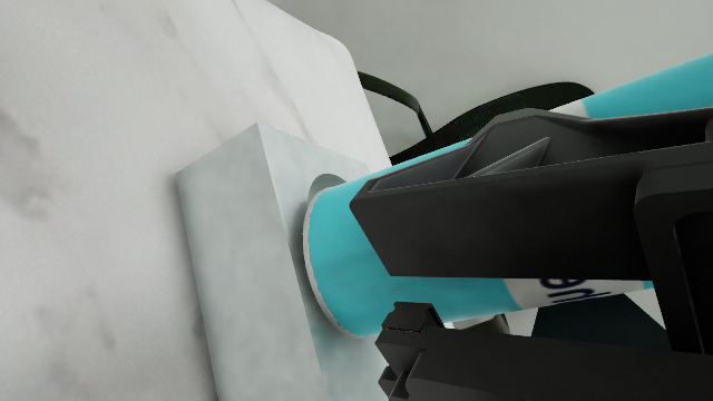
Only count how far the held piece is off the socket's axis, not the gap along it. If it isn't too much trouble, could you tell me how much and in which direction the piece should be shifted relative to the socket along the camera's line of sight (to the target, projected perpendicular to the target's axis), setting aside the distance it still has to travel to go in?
17.8 mm away from the camera
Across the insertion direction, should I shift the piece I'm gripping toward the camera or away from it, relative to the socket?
I should shift it away from the camera.
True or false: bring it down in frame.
False
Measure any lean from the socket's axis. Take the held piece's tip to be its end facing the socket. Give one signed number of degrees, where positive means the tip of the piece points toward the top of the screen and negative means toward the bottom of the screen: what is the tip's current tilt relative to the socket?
6
